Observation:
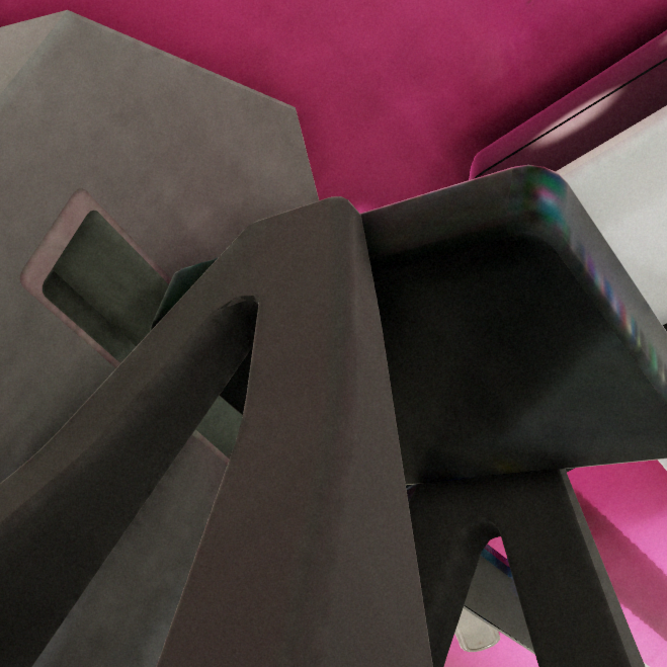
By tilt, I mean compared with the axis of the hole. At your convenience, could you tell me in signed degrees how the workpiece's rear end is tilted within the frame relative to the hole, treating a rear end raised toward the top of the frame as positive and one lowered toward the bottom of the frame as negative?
+11°

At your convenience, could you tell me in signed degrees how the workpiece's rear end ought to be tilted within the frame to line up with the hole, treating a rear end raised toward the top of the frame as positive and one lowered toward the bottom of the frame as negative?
-11°

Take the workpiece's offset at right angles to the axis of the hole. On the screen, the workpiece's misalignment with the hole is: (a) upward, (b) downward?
(b) downward

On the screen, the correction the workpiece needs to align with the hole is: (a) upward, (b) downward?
(a) upward

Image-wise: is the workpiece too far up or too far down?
Too far down

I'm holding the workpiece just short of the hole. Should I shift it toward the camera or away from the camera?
I should shift it toward the camera.
